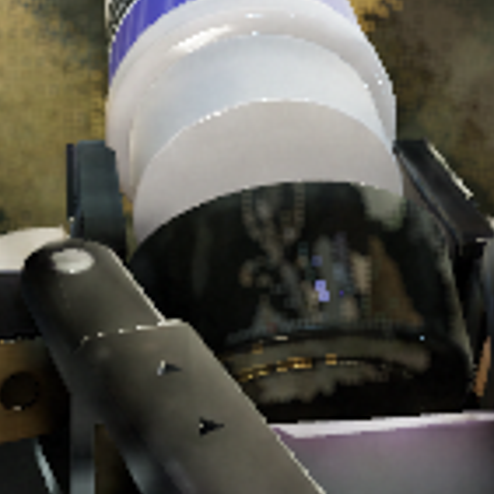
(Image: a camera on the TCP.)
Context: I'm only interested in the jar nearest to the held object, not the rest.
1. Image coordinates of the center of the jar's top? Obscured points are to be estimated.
x=270, y=216
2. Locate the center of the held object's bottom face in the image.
x=285, y=278
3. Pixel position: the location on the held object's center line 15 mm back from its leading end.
x=298, y=376
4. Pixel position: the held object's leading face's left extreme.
x=125, y=303
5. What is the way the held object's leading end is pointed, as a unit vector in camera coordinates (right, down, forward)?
[-0.02, -0.70, 0.71]
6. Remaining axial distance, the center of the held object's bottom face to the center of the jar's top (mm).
8 mm
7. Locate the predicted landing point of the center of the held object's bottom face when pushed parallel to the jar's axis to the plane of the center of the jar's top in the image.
x=277, y=241
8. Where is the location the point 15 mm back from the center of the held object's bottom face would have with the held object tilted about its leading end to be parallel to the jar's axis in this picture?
x=302, y=357
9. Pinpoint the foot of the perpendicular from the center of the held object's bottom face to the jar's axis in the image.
x=278, y=253
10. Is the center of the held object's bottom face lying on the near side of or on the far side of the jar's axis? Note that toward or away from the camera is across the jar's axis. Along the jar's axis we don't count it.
Far side
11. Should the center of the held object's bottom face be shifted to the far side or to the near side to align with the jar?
Near side
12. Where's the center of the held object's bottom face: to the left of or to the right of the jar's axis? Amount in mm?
0 mm
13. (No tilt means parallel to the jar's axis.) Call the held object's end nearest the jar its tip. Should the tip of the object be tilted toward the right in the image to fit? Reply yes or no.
no
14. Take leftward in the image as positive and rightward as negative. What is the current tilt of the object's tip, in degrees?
-3.5°
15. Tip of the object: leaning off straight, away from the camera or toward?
Toward
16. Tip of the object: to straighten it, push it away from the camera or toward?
Away
